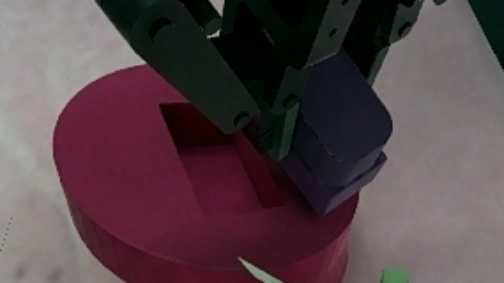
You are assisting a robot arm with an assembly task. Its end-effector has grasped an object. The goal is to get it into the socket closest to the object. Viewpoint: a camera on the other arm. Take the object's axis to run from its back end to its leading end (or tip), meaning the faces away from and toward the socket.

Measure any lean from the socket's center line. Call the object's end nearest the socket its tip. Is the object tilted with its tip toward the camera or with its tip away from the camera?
It's tilted 25° with its tip away from the camera.
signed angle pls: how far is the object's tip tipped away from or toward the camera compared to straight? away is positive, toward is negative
+25°
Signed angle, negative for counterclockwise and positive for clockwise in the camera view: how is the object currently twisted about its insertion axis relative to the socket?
-21°
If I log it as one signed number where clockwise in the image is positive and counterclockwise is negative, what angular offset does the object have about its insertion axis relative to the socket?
-21°
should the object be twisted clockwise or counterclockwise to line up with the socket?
clockwise
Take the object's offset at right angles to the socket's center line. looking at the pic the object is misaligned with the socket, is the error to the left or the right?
to the right
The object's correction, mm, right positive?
-33 mm
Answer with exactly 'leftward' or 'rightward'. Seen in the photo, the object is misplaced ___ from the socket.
rightward
